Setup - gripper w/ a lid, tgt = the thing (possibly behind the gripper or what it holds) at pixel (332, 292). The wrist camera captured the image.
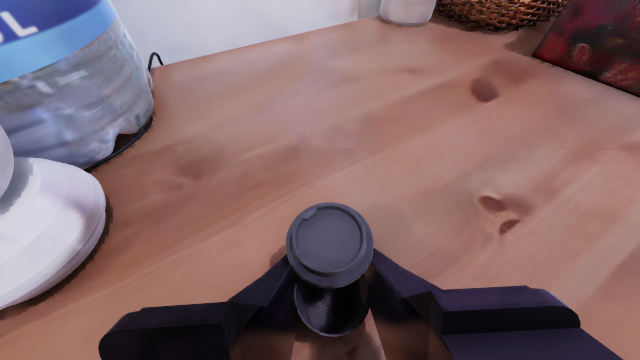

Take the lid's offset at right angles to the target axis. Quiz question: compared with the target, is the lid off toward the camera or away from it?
Away from it
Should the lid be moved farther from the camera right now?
No
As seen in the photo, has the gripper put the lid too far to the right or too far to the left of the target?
It has put it too far to the left.
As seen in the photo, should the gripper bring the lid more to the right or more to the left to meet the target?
It should bring it more to the right.
